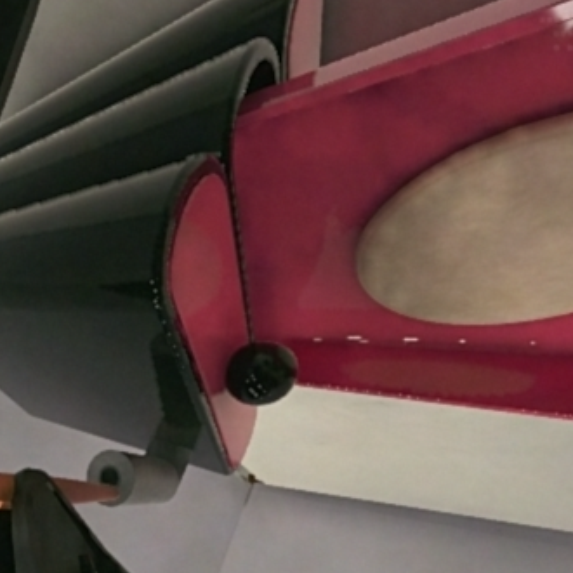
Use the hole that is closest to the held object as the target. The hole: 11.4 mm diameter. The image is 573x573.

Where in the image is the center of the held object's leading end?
(115, 492)
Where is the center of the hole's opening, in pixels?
(109, 477)
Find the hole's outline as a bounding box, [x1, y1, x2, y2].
[99, 466, 119, 489]
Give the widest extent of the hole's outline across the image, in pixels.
23
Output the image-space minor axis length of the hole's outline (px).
19
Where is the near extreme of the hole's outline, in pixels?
(119, 478)
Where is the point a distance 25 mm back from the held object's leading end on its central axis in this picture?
(86, 492)
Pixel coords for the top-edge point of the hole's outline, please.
(109, 466)
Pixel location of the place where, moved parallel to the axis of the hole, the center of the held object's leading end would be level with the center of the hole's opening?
(116, 492)
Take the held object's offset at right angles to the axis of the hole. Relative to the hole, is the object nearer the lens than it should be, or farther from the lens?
Nearer
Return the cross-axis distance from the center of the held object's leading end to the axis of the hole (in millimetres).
8.4
